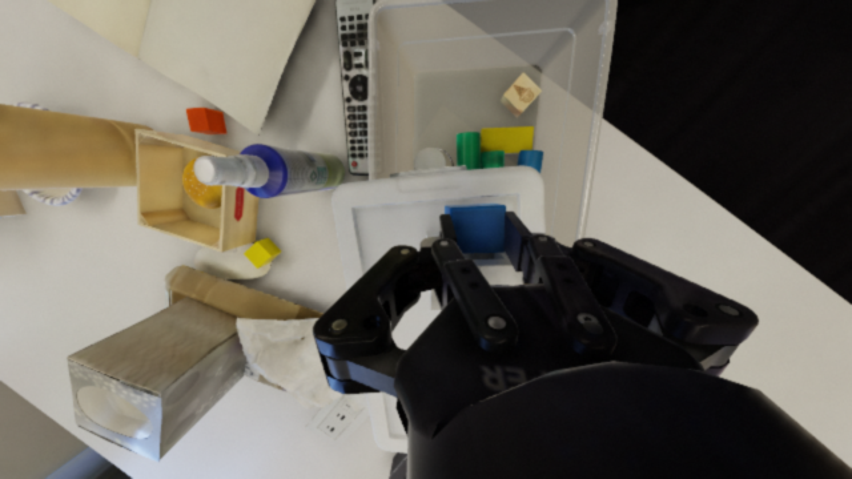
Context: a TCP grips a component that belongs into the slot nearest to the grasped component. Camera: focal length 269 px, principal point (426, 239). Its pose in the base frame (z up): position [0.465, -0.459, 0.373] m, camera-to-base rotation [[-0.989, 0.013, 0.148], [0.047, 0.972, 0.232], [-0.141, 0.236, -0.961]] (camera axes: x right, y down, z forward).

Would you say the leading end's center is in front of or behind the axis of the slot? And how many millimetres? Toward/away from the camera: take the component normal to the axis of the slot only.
Unclear from this view: somewhere between 7.0 mm in front and 6.0 mm behind. A closer look or another angle would help.
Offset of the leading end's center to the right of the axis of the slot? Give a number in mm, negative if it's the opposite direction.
0.5
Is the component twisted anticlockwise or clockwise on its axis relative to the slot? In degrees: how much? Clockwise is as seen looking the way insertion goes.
0°
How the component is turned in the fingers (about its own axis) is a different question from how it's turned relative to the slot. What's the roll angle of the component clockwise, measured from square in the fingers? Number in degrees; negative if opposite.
-1
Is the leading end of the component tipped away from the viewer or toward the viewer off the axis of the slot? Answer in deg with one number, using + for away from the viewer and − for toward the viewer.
-1
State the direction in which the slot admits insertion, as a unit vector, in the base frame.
[0.04, 1.00, 0.00]
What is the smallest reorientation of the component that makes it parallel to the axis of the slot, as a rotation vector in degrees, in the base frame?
[-1, 0, -1]
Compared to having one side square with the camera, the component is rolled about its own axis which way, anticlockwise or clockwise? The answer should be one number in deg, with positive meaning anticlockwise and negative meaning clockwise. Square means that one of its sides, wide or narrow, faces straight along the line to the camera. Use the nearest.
11
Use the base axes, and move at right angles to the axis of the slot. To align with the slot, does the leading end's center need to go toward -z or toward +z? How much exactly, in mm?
Hard to tell from this view: somewhere between 4.0 mm -z and 8.0 mm +z. A closer look or another angle would help.
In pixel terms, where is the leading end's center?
(473, 250)
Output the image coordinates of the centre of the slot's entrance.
(472, 255)
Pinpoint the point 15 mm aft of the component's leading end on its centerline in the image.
(473, 228)
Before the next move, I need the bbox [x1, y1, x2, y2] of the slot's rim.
[442, 251, 504, 259]
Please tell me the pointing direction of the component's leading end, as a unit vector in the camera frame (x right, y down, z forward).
[0.03, 0.98, 0.21]
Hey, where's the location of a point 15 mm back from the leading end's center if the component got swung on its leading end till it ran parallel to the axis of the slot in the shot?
(474, 228)
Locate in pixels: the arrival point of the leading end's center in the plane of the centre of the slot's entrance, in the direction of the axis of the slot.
(473, 254)
